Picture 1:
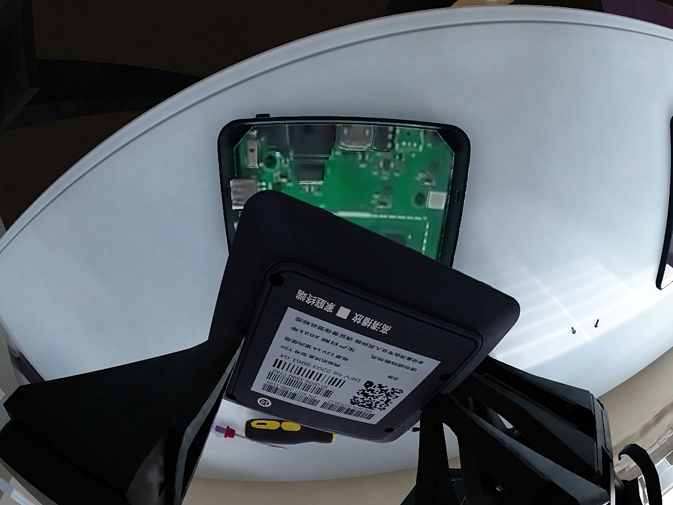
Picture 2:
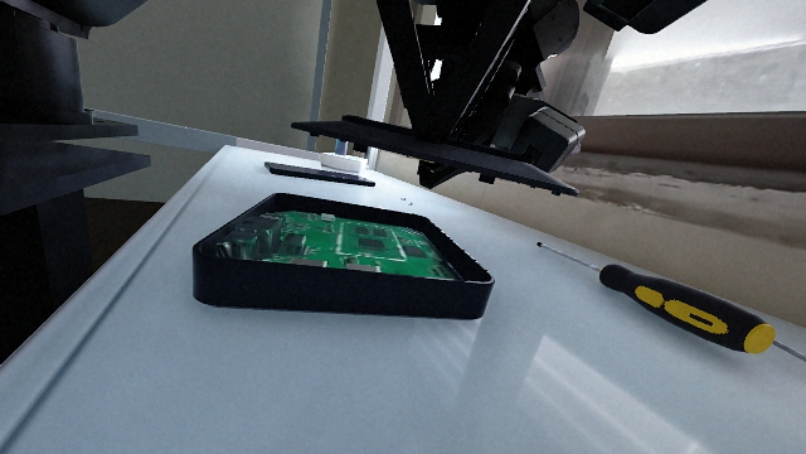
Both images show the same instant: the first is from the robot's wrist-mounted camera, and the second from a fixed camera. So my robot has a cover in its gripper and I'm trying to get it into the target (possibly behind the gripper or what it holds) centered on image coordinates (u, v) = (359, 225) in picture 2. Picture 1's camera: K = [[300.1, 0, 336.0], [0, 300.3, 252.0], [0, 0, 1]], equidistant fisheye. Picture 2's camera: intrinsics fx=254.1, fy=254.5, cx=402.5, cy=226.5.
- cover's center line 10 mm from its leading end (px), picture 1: (343, 375)
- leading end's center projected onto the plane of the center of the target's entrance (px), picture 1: (343, 301)
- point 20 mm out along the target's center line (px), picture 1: (343, 262)
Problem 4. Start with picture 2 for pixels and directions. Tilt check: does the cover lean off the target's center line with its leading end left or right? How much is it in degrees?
left, 1.0 degrees
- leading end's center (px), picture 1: (344, 357)
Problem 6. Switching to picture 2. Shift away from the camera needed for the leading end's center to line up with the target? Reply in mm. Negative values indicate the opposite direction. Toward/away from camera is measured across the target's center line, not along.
-8.2
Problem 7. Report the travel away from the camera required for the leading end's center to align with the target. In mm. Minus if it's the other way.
-8.2
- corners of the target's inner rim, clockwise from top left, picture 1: (218, 124), (470, 130), (435, 330), (244, 328)
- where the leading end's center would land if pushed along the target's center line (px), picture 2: (416, 233)
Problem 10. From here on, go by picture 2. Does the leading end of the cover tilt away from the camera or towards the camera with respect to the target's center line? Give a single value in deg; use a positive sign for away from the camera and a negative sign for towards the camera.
1.6
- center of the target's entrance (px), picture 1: (342, 241)
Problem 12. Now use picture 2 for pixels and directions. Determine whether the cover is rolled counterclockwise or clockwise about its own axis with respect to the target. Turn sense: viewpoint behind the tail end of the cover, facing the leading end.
clockwise
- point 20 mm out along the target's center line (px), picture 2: (366, 189)
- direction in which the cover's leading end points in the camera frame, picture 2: [-0.22, 0.93, 0.28]
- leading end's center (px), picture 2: (432, 165)
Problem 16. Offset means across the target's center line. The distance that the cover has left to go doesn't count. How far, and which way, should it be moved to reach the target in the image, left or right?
32.1 mm left
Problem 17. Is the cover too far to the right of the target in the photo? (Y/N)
Y
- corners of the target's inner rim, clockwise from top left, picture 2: (184, 253), (277, 191), (423, 215), (501, 283)
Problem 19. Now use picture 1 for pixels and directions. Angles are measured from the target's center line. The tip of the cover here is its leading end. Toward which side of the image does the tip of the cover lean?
Right
